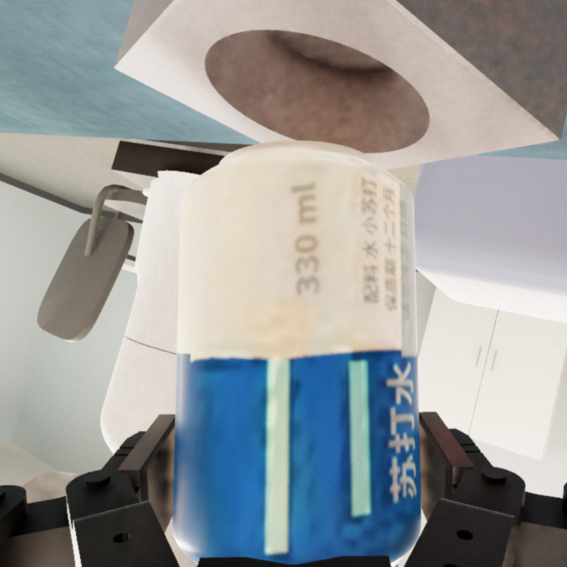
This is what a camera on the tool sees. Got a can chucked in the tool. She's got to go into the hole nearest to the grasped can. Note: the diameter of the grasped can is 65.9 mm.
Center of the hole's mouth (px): (316, 103)
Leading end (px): (297, 172)
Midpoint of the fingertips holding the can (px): (298, 445)
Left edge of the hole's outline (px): (205, 69)
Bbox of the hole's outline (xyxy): [205, 30, 429, 152]
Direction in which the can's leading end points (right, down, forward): [0.00, -0.99, 0.11]
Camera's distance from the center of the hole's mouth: 16.1 cm
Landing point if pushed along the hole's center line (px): (316, 104)
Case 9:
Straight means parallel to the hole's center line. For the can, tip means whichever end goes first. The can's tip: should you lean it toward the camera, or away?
toward
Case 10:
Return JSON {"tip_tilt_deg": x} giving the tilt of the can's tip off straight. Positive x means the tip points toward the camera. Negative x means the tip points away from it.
{"tip_tilt_deg": -3}
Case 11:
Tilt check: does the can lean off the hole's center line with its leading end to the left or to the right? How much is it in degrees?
15 deg left
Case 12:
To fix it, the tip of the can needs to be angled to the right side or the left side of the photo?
It needs to be angled to the right side.
